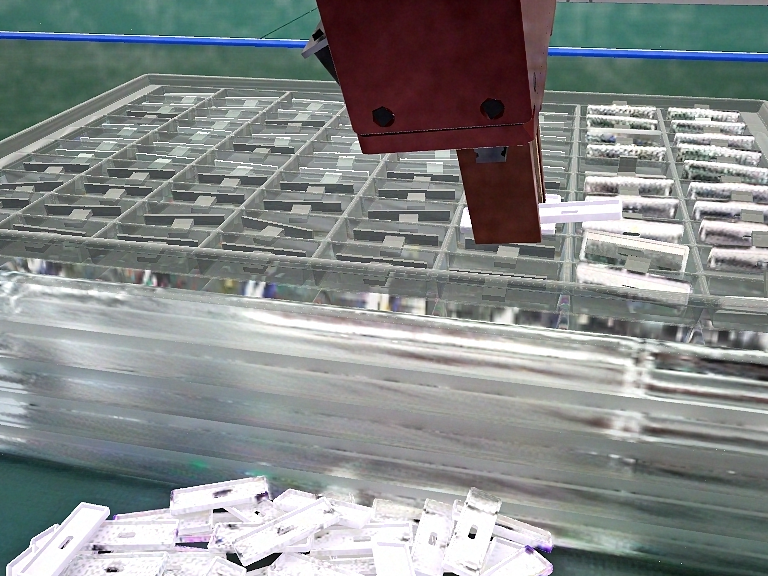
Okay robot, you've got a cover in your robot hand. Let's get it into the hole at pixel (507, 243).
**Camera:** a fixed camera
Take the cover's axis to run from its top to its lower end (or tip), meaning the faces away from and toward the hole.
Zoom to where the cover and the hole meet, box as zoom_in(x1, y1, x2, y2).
zoom_in(348, 30, 768, 450)
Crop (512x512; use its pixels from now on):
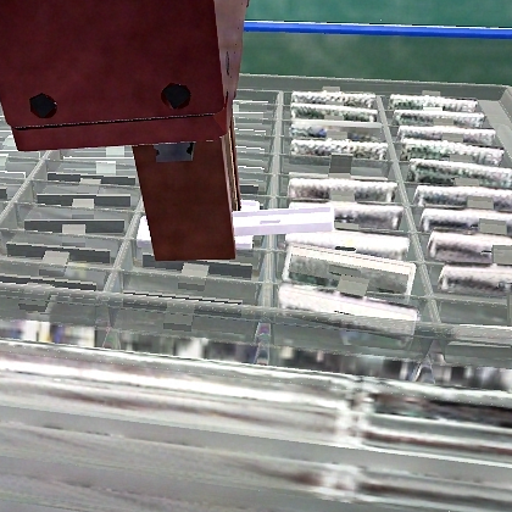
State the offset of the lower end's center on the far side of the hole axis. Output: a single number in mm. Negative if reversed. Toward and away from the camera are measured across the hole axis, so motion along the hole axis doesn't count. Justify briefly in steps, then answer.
Lower end at [270, 227], hole at [193, 259]
Gap along the axis ≈ 9.9 mm
Pushed straight in, it lands at [266, 257]
Its miss has a component of 7.6 px away from the camera
Scale that way ≈ 1.4 px/mm
Offset = 7.6 / 1.4 = 5.4 mm
So: 5.4
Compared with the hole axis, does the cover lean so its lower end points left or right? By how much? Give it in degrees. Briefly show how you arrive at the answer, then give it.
Lower end at [270, 227]
10 mm back along its center line: [267, 195]
If it were straight, that would be at [273, 194]
The difference has a component of 5.8 px left
At about 3.55 px/mm, that's 5.8 / 3.55 = 1.6 mm
Its top leans asin(1.6 / 10) = 9° that way, so its lower end points right
So: Right, 9°
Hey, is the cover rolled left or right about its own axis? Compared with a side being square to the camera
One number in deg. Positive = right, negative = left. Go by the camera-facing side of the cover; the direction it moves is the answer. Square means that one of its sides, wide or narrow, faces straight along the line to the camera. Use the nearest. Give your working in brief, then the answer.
Across its lower end, its midline runs from [208, 230] to [334, 223]
Square to the camera, that would run from [208, 232] to [333, 221]
So it's rolled about 6° left
So: -6
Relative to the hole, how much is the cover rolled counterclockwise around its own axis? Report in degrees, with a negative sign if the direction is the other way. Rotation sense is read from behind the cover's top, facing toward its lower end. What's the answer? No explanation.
-3
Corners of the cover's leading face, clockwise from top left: [211, 222], [334, 215], [333, 232], [205, 238]
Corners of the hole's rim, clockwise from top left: [130, 240], [265, 251], [263, 281], [119, 268]
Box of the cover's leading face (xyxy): [205, 215, 334, 238]
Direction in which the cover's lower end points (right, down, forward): [0.18, 0.88, 0.45]
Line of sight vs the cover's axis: 67°
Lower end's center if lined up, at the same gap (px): [196, 229]
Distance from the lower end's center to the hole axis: 21.8 mm
